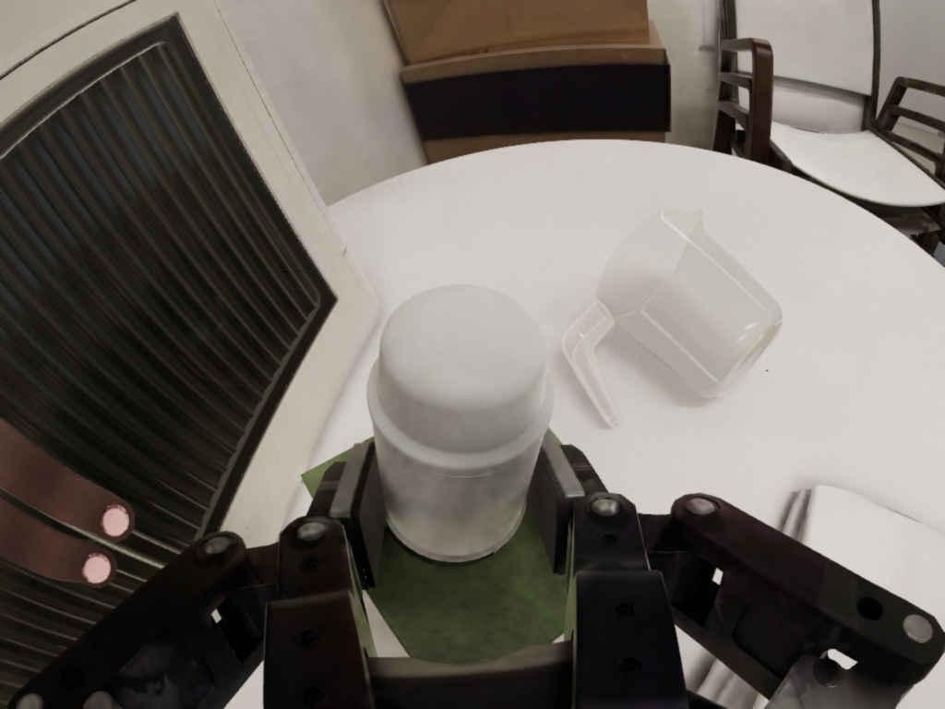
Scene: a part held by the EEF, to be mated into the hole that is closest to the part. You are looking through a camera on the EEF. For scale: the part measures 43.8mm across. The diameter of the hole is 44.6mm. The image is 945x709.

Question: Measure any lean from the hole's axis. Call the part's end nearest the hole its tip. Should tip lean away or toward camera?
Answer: away
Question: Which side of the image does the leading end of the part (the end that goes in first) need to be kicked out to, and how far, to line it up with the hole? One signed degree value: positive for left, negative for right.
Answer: 3.0°
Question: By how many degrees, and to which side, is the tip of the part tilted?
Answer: 3.0° to the right
